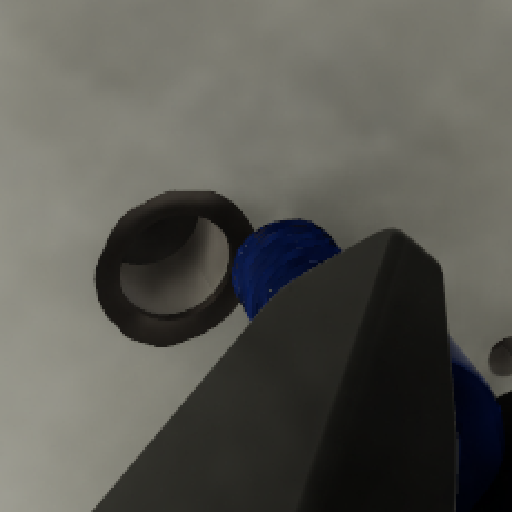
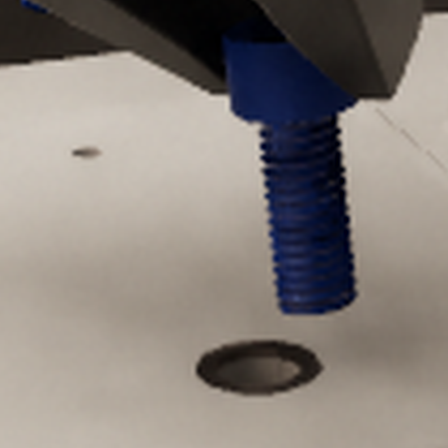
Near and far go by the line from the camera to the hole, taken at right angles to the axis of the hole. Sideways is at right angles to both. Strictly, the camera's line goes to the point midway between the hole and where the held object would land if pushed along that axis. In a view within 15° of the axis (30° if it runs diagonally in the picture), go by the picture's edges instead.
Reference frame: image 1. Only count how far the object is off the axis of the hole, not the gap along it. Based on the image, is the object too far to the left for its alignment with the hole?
No

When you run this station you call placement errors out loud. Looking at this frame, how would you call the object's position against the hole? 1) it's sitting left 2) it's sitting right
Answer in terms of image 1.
2

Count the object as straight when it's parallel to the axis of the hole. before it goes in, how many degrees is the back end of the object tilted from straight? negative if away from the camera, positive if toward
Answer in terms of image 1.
+6°

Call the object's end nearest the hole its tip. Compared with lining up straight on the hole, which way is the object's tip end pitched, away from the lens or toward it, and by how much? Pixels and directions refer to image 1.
Away from the lens, 6°
